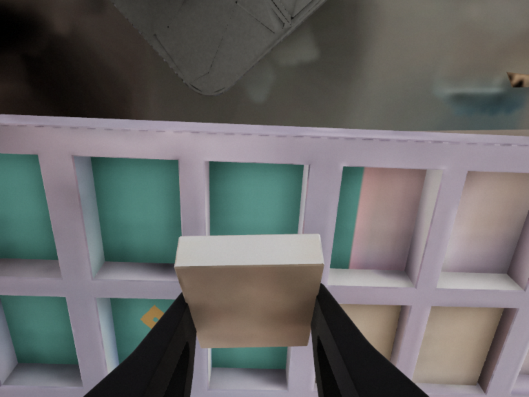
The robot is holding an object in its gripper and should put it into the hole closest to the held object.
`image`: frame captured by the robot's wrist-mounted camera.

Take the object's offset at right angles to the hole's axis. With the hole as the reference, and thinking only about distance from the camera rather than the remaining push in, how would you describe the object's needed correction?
Further from the camera

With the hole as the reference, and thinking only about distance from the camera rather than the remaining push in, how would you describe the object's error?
Closer to the camera than the target

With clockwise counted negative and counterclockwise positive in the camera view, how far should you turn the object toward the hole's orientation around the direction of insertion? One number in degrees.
-3°

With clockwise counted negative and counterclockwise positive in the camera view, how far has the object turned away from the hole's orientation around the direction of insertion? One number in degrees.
+3°

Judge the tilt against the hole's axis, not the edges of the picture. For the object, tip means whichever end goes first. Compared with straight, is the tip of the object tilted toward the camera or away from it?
The tip is tilted 25° toward the camera.

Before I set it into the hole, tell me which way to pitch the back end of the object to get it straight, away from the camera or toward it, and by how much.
Toward the camera by 25°
